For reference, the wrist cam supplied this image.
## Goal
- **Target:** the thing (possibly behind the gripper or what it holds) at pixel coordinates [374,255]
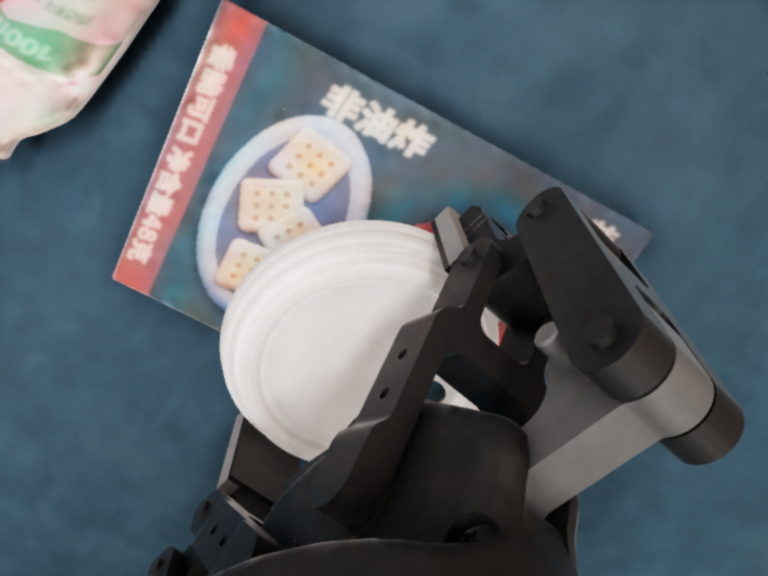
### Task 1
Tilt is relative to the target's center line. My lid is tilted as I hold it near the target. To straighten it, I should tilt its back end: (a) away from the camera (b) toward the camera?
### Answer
b

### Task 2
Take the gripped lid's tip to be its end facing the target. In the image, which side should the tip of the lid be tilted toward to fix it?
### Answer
Right

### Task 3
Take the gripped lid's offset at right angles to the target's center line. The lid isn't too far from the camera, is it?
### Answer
Yes, it is.

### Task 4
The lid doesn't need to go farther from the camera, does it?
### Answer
No, it doesn't.
